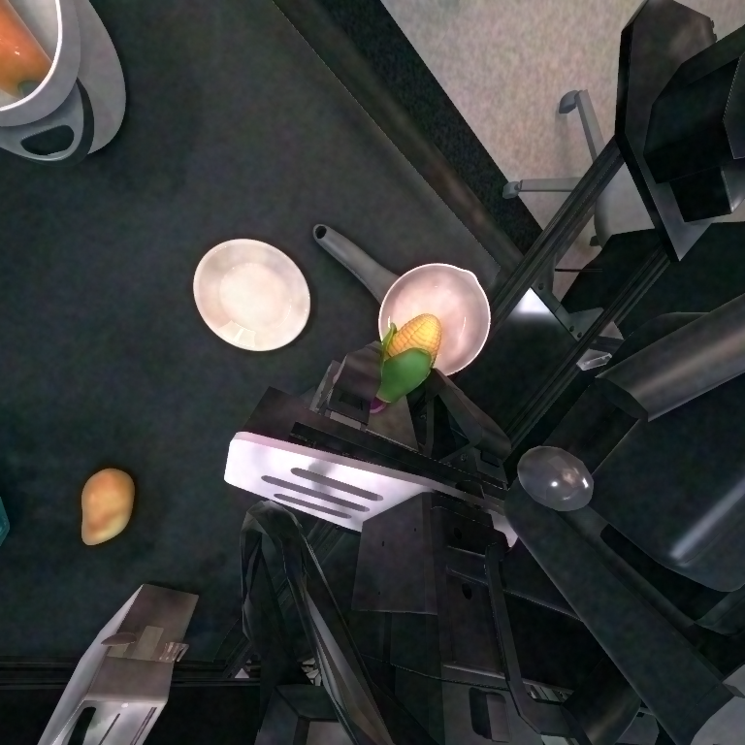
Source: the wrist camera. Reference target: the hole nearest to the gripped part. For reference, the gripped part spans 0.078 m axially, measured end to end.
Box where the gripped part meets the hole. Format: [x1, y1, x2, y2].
[330, 290, 490, 450]
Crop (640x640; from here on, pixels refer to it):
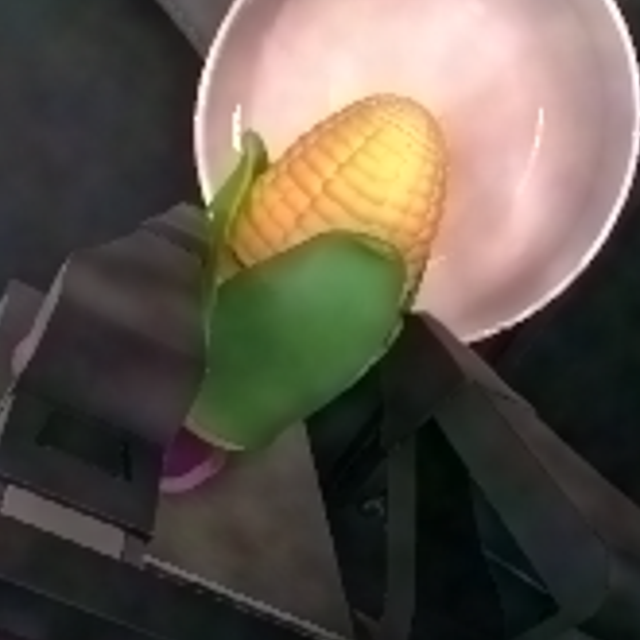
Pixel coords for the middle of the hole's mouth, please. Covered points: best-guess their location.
(124, 404)
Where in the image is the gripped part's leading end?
(211, 414)
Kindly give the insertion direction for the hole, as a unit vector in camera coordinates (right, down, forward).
[-0.48, 0.78, 0.41]
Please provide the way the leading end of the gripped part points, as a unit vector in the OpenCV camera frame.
[-0.47, 0.76, 0.44]
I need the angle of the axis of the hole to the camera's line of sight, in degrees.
61°
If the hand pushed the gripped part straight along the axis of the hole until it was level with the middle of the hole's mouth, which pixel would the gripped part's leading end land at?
(190, 444)
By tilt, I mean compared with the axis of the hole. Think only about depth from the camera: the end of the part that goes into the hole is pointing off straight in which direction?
Away from the camera
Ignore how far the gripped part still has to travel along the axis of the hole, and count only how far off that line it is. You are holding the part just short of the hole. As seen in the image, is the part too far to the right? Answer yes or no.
Yes
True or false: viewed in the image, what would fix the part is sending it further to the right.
False
